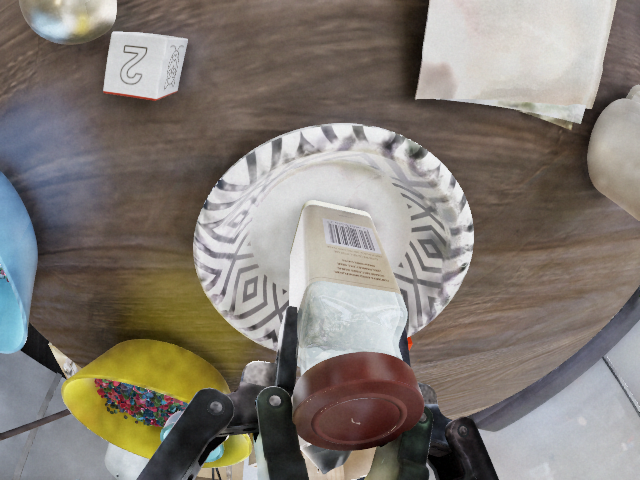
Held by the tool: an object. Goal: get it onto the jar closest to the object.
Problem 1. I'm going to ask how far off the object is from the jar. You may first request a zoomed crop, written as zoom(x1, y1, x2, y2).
zoom(260, 280, 460, 480)
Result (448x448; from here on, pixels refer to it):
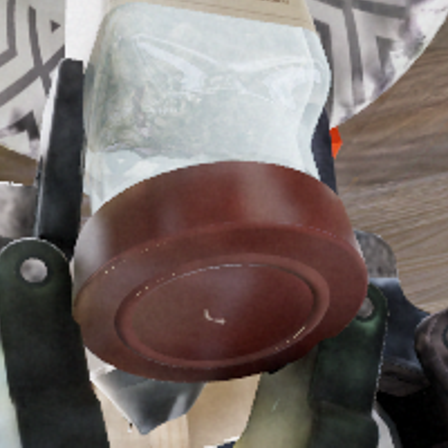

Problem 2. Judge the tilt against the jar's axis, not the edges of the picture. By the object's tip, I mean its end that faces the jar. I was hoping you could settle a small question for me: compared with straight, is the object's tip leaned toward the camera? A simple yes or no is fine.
No

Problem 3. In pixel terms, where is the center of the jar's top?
x=209, y=223

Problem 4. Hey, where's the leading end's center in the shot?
x=213, y=254

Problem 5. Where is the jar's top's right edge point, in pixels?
x=325, y=202

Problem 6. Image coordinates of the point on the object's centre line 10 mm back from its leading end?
x=221, y=305

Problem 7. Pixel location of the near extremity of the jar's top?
x=198, y=154

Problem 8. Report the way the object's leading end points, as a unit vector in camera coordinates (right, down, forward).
[-0.04, -0.43, 0.90]

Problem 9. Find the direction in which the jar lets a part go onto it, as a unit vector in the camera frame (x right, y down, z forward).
[-0.06, -0.54, 0.84]

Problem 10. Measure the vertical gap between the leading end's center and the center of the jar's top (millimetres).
6.1

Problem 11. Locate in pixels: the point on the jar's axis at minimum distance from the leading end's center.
x=214, y=254

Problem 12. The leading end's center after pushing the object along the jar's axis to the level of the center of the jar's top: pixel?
x=208, y=223
